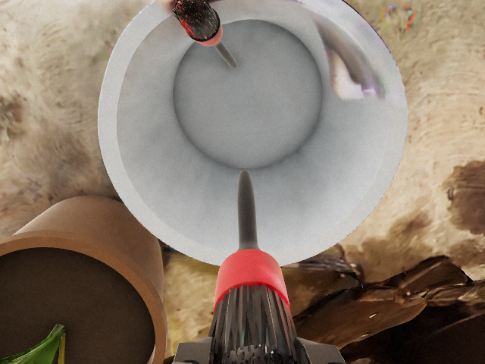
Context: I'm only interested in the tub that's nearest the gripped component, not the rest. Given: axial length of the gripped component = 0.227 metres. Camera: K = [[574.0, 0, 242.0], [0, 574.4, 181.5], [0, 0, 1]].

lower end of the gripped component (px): x=244, y=172
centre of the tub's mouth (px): x=253, y=131
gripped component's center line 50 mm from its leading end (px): x=246, y=200
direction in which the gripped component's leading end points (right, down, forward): [-0.02, -0.36, 0.93]
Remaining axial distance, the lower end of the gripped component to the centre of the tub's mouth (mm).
Can't tell exactly from nearly end-on: about 17 to 61 mm. A side view would help.
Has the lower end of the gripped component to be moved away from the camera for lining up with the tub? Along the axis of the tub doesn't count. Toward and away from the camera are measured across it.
no
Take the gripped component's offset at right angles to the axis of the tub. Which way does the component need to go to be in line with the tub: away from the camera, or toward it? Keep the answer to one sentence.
It needs to go toward the camera.
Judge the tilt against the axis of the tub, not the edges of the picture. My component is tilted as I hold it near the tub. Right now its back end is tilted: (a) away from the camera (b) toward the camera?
a
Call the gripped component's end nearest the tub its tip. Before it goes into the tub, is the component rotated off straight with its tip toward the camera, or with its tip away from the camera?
It's rotated with its tip toward the camera.
